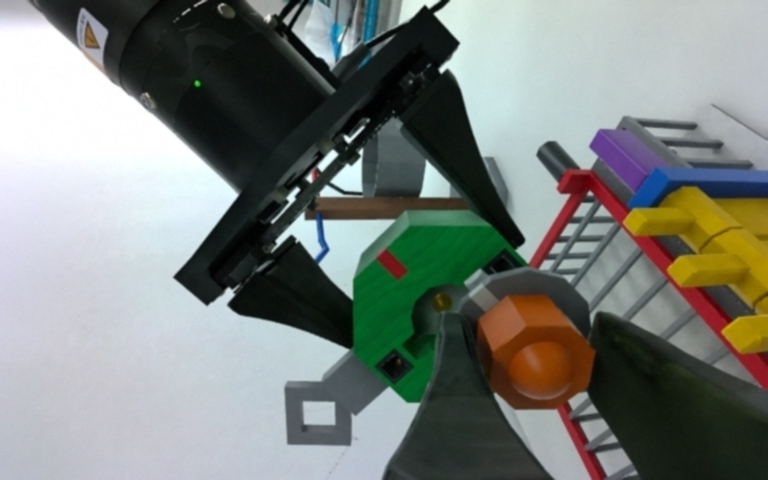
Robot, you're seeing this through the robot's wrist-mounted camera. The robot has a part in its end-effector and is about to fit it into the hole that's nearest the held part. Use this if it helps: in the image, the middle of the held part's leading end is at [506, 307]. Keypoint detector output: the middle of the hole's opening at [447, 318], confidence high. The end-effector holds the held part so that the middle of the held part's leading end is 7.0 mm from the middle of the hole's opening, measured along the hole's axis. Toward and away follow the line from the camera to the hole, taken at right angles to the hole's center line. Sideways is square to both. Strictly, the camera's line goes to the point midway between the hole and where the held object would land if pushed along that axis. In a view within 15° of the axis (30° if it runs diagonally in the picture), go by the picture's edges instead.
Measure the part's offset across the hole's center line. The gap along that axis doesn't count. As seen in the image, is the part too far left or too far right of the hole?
Too far right
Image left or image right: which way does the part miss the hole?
Image right
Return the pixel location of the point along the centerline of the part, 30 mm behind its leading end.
[538, 365]
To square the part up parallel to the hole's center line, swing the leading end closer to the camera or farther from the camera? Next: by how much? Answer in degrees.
Farther, 8°
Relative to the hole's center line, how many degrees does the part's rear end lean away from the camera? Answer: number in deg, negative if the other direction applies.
8
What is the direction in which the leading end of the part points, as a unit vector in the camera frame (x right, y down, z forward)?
[0.00, -0.34, 0.94]
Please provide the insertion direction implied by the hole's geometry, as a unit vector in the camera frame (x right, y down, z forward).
[0.02, -0.20, 0.98]
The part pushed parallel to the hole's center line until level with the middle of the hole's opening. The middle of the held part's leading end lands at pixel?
[500, 300]
